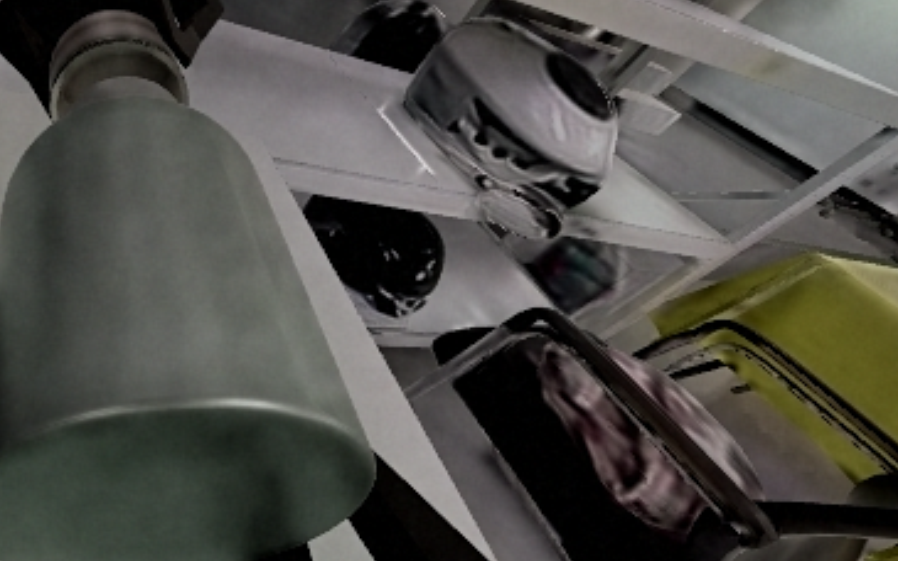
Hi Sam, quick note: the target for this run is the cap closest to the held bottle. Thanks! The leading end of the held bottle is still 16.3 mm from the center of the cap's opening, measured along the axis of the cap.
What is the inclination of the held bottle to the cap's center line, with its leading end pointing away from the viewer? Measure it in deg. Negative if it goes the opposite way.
+3
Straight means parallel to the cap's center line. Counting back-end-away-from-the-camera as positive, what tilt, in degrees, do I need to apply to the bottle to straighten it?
3 degrees
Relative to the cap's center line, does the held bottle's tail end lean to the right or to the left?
Left
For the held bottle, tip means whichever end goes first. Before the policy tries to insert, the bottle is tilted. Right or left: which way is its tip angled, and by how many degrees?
Right, 3 degrees
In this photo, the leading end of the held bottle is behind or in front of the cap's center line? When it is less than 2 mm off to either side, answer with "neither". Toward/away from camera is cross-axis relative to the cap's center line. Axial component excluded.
neither
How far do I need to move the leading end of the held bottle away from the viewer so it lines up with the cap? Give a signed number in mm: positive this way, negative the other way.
+0.2
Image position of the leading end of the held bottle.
(125, 133)
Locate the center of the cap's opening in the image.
(120, 108)
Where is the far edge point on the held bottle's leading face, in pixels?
(134, 181)
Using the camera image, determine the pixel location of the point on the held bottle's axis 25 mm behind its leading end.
(129, 175)
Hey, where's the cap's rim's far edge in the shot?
(130, 158)
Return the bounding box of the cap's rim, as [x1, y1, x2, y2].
[56, 47, 183, 160]
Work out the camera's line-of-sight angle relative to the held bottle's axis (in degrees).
31
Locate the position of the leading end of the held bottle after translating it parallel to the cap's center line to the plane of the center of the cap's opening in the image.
(120, 108)
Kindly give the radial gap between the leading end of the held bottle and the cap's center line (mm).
0.2
